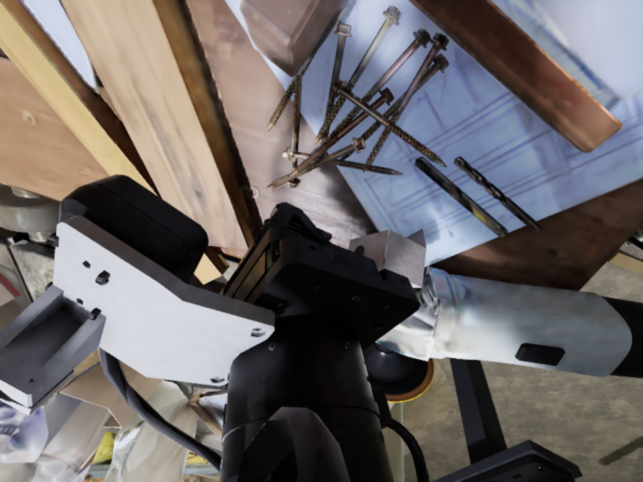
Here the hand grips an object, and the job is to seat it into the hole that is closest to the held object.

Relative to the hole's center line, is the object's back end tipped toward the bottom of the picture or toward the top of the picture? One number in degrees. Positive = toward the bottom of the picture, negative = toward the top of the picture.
0
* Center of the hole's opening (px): (358, 253)
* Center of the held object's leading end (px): (330, 237)
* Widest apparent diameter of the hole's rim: 17 px
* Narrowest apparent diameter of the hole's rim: 10 px
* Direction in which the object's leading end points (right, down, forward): [0.83, 0.36, 0.43]
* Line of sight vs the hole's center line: 55 degrees
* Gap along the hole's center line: 30 mm
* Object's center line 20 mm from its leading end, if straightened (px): (307, 227)
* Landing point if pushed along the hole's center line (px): (360, 251)
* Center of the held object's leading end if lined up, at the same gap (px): (328, 239)
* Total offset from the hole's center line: 3 mm
